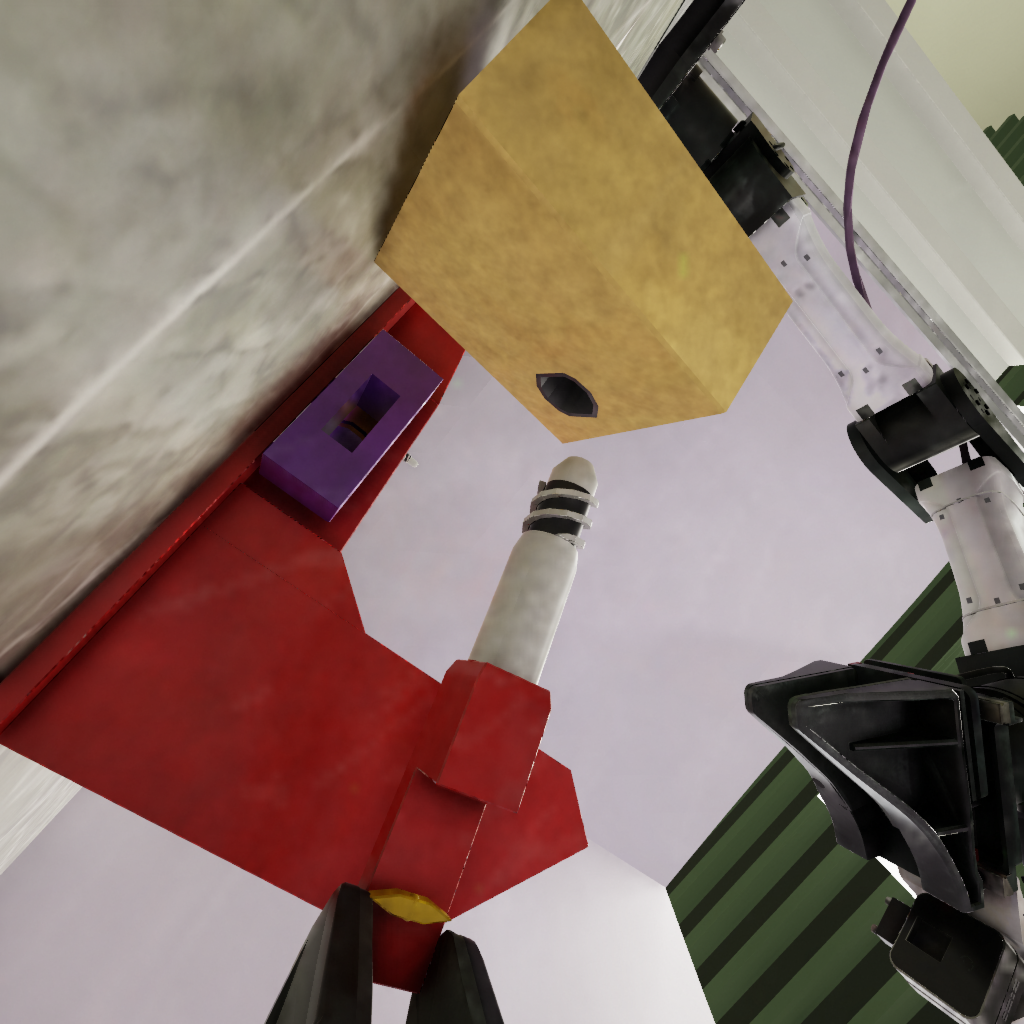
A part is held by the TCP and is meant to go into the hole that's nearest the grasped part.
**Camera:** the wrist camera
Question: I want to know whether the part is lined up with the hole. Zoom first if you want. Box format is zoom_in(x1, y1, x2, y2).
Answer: zoom_in(340, 350, 730, 740)
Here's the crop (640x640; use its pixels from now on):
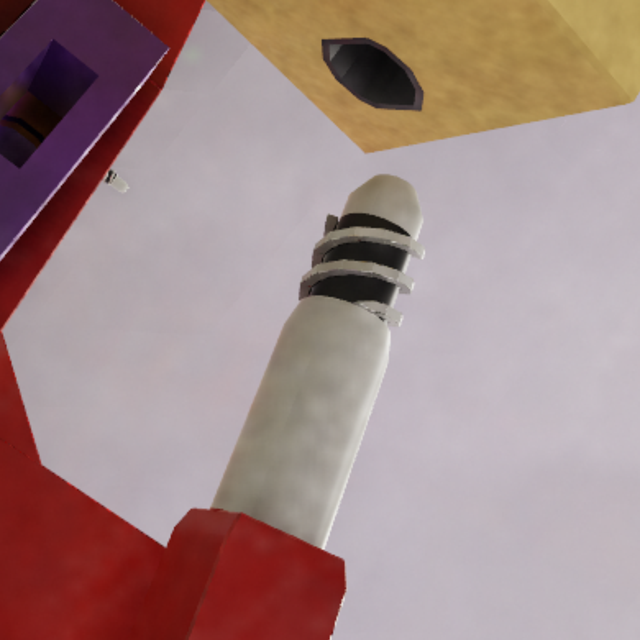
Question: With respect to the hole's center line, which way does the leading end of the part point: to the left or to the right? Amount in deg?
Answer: 11° left
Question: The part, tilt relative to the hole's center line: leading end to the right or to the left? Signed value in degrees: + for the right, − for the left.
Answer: -11
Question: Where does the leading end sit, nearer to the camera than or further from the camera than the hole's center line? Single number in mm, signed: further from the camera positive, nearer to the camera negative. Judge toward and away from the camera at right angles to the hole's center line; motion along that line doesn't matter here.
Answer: -8
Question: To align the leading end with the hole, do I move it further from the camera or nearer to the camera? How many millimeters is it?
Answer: 8 mm further
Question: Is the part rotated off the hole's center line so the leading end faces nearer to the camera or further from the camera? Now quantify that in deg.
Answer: 7° further
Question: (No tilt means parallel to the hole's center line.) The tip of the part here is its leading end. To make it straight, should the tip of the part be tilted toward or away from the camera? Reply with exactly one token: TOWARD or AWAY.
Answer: TOWARD
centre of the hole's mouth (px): [371, 75]
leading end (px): [394, 186]
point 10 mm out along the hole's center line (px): [336, 124]
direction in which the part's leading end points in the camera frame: [0.35, -0.86, 0.37]
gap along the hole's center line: 16 mm
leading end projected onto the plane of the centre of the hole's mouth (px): [452, 100]
